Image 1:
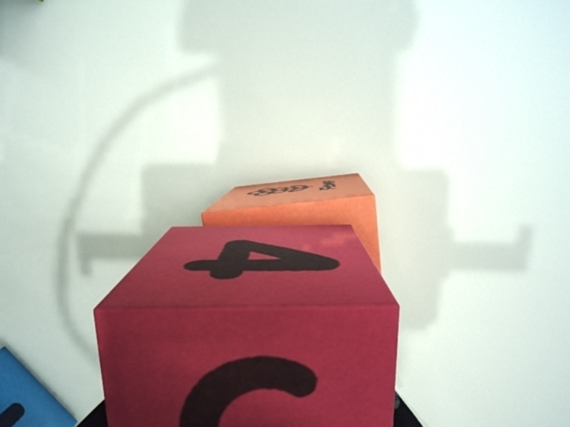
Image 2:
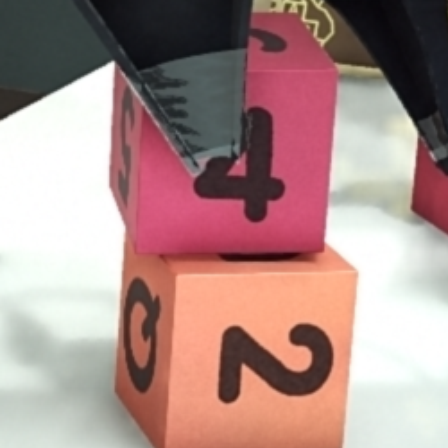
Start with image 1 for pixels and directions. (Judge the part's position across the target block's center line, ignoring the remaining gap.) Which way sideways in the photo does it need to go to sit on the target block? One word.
right
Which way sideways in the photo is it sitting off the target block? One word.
left
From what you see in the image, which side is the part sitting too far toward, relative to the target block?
The left
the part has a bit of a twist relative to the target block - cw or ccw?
cw
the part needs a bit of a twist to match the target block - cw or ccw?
ccw
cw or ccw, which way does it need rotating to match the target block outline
ccw
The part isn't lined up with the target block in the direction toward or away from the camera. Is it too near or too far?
Too far
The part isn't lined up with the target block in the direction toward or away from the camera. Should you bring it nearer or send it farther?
Nearer
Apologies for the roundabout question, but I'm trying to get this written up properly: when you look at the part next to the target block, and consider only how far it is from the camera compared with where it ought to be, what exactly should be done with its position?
Move it closer to the camera
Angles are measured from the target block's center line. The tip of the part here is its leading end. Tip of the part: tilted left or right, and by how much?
Left by 5°
